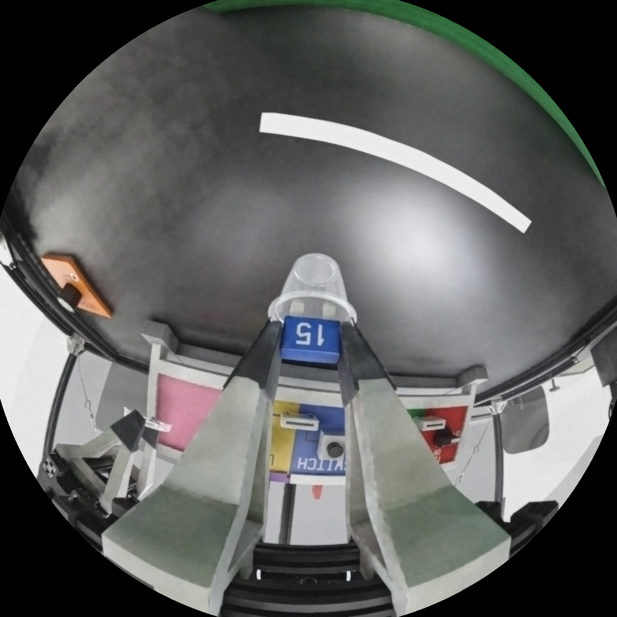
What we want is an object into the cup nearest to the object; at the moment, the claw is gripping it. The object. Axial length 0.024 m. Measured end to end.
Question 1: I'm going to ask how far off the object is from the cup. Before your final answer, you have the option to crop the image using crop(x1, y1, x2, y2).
crop(220, 120, 500, 400)
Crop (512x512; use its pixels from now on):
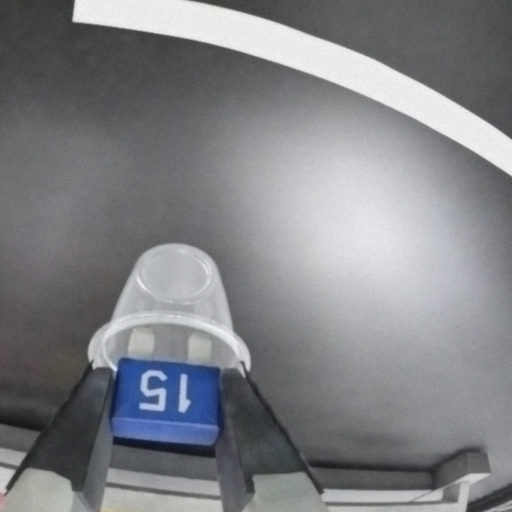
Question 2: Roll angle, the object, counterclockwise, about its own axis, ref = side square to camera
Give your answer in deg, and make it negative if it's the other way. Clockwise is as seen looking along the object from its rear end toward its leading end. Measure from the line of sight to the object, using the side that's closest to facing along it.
-2.2
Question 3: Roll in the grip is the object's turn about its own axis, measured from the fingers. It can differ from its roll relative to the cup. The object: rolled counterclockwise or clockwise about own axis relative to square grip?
Clockwise
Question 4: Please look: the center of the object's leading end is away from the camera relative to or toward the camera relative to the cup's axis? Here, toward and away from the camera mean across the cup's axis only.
Toward
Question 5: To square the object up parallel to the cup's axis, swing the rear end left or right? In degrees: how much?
0.5° left
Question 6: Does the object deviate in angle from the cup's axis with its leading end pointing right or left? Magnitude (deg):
0.5° left
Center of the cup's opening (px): [168, 367]
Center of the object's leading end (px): [172, 330]
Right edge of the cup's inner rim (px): [237, 373]
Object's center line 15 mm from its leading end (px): [167, 392]
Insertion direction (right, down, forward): [0.08, -0.81, 0.58]
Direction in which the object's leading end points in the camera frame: [0.08, -0.81, 0.58]
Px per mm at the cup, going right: 3.7
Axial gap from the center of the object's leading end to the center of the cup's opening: 5.2 mm
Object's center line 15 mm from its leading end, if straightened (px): [166, 392]
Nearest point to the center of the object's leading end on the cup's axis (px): [166, 384]
